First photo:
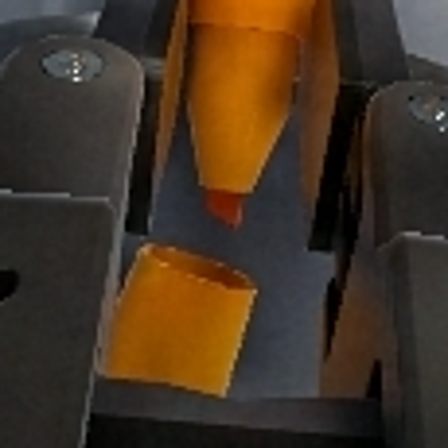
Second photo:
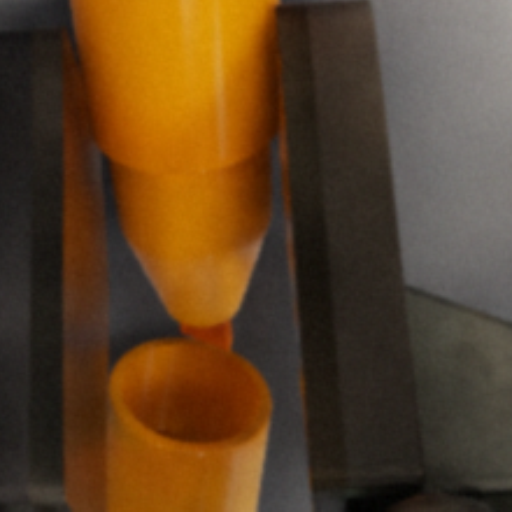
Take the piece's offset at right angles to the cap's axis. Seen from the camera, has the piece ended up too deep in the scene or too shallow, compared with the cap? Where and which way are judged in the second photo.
Too deep
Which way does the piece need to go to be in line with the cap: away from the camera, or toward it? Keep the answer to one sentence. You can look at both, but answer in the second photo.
It needs to go toward the camera.
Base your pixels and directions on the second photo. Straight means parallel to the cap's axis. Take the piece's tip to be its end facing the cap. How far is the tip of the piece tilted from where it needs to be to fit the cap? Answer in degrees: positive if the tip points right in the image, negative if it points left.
+11.5°
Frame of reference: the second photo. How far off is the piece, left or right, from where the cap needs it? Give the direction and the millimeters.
1.4 mm right
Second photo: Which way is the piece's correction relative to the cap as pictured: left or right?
Left
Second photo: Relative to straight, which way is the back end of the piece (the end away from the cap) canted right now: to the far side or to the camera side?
Camera side
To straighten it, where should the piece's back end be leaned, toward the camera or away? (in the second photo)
It should be leaned away from the camera.
